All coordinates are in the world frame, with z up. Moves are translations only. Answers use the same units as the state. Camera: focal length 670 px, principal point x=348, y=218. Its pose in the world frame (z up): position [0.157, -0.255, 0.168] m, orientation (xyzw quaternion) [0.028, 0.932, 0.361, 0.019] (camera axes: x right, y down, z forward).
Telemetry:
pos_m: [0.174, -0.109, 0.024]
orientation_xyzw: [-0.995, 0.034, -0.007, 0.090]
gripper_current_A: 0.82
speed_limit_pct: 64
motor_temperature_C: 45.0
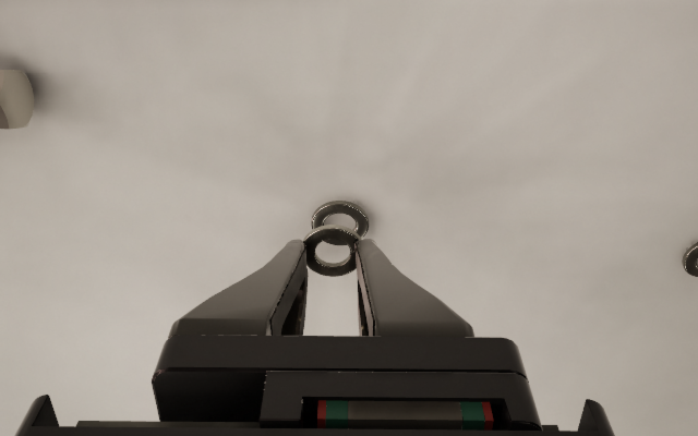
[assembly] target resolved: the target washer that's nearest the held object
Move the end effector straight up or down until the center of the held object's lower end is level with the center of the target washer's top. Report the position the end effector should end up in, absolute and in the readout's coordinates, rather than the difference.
[0.174, -0.109, 0.004]

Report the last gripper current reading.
0.82 A

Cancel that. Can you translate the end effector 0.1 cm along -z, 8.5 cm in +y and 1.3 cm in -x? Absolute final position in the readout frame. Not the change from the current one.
[0.161, -0.024, 0.023]
